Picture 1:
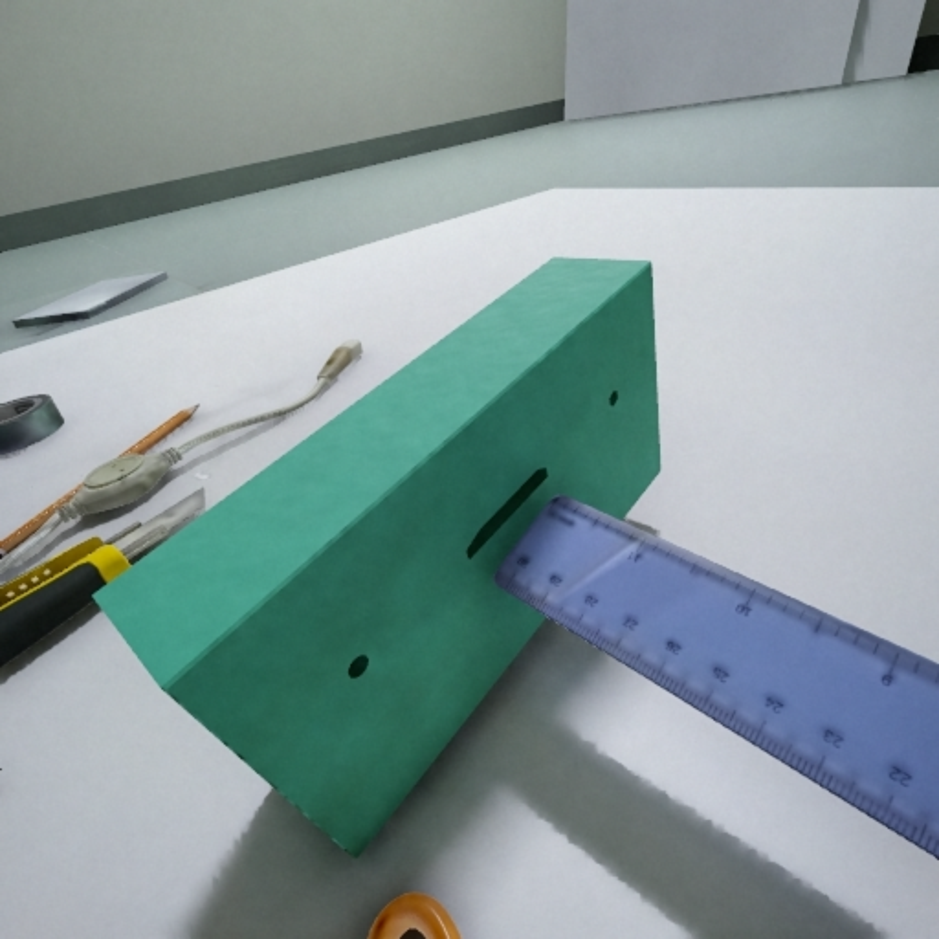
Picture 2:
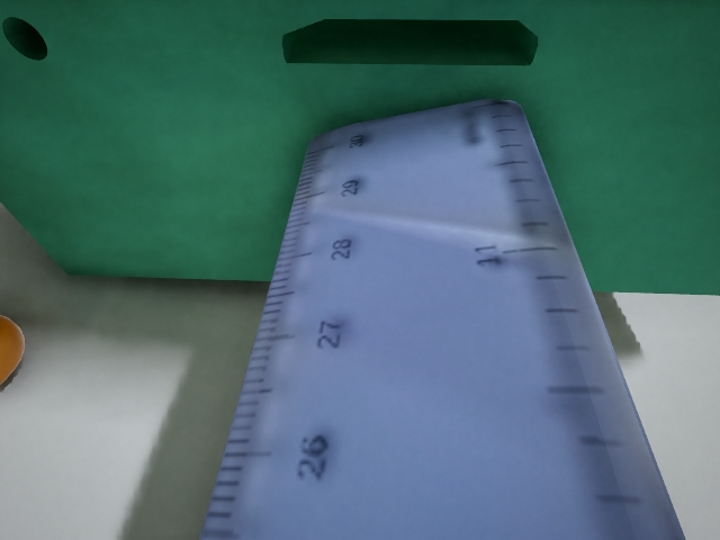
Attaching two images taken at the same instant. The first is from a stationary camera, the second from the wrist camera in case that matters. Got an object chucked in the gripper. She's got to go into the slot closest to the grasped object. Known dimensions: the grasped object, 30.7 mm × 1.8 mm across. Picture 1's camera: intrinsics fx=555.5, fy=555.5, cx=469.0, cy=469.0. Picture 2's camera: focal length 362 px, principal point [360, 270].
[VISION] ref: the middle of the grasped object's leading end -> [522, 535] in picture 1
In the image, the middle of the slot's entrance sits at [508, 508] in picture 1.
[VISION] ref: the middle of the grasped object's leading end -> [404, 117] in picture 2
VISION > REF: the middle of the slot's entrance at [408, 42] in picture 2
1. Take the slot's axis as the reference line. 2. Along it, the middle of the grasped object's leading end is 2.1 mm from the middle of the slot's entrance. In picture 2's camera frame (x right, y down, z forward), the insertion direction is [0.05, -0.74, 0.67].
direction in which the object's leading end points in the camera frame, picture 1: [-0.73, -0.35, 0.59]
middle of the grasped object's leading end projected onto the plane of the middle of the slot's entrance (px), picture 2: [404, 111]
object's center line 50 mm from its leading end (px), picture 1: [705, 632]
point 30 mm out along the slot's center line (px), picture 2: [425, 166]
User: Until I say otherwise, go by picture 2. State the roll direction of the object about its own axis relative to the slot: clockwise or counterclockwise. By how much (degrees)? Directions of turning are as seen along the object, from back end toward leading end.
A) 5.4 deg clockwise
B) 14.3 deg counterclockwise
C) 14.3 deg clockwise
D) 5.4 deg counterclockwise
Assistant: B
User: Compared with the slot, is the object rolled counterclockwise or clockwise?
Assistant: counterclockwise
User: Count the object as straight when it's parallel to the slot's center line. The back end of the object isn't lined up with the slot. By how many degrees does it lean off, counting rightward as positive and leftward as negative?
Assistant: -2.6°
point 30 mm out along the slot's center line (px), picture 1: [612, 550]
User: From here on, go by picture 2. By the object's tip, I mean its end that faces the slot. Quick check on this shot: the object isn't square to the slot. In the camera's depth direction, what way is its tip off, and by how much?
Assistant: Toward the camera, 4.0°
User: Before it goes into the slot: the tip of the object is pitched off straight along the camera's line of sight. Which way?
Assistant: Toward the lens
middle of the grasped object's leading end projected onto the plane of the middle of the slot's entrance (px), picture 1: [516, 532]
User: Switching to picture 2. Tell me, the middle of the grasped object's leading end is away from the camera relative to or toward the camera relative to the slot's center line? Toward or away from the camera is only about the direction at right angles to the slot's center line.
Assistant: away
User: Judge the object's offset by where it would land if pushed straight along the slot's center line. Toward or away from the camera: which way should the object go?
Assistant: Toward the camera
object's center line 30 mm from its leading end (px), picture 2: [404, 280]
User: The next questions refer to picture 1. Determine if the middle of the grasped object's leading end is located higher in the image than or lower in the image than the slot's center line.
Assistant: lower
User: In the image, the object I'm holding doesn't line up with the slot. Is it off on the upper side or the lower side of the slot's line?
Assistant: lower
